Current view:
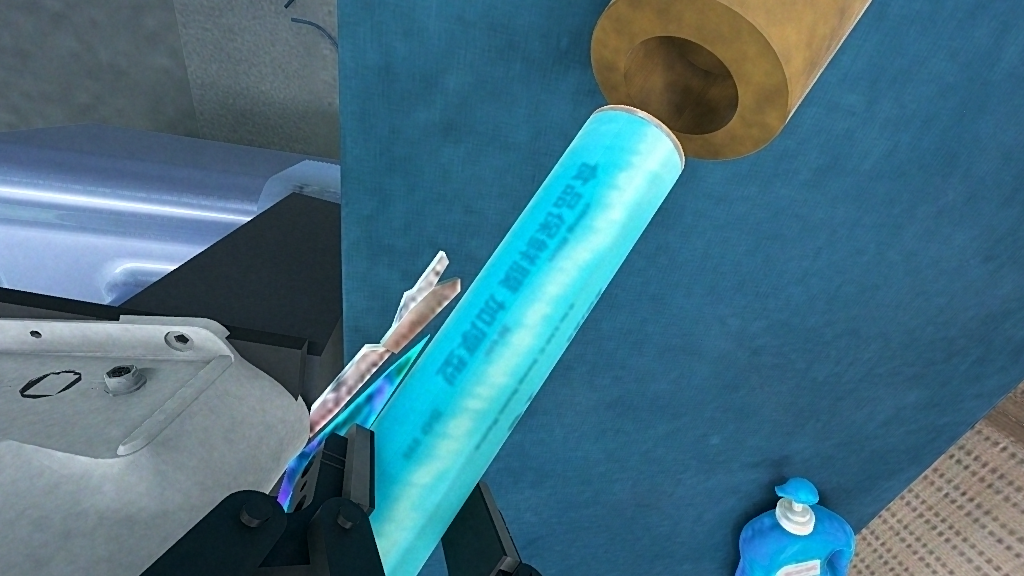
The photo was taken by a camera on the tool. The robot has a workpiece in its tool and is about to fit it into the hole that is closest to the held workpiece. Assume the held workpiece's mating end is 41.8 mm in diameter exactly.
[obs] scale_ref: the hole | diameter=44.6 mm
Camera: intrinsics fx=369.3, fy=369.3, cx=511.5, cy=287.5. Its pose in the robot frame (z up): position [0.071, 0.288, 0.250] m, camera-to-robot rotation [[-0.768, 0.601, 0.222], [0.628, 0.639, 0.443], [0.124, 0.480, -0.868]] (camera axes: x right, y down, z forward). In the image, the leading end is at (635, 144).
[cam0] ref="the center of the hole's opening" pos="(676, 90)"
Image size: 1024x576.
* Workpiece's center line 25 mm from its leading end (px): (601, 194)
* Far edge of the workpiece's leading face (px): (619, 167)
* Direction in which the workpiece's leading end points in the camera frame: [0.57, -0.82, 0.11]
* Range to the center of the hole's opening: 16.6 cm
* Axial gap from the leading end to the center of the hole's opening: 19.8 mm
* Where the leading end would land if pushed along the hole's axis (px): (663, 104)
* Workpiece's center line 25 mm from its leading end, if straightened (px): (598, 195)
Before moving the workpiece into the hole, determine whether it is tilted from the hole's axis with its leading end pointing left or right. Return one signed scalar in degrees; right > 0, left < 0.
-1
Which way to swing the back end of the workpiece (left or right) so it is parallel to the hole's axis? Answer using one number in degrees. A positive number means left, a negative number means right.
1
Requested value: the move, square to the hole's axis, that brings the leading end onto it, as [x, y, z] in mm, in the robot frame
[-2.7, -4.3, 9.0]
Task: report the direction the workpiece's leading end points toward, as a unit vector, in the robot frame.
[-0.90, -0.12, -0.41]
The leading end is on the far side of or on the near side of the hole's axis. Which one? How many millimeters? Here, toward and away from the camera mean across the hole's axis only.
10.3 mm to the far side
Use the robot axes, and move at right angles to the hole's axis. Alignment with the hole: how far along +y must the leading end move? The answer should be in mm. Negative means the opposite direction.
-4.3
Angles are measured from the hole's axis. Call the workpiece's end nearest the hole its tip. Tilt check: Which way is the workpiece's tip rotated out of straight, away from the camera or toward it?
The tip is rotated 4° away from the camera.
